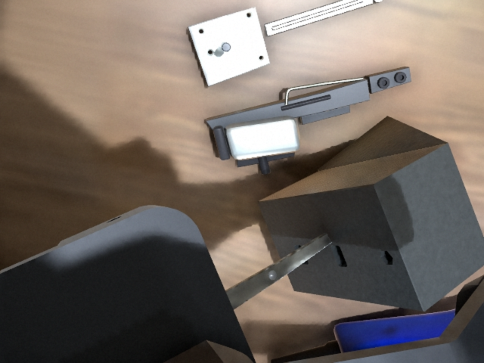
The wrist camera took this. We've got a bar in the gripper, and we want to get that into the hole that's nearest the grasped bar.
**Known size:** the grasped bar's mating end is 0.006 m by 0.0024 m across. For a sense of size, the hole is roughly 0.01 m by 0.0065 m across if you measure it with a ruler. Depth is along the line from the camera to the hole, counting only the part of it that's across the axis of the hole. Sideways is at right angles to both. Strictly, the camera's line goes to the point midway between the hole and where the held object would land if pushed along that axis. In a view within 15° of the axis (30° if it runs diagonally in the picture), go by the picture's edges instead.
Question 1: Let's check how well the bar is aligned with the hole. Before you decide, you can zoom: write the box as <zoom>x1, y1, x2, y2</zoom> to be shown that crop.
<zoom>290, 170, 400, 280</zoom>
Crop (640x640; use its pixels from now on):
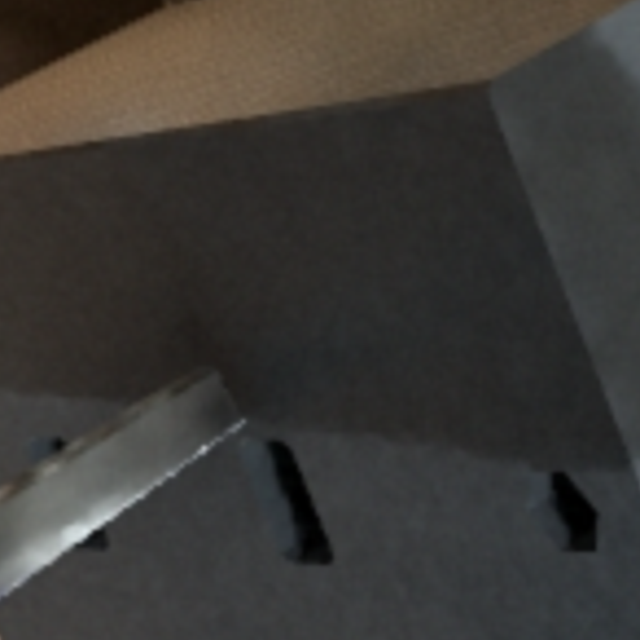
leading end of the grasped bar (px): [226, 392]
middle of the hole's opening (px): [285, 501]
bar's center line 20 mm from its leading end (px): [23, 519]
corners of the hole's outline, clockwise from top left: [233, 439], [287, 439], [338, 565], [283, 562]
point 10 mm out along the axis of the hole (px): [185, 563]
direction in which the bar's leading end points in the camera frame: [0.79, -0.39, 0.47]
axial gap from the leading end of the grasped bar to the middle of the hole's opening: 1.0 mm
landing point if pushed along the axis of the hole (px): [236, 386]
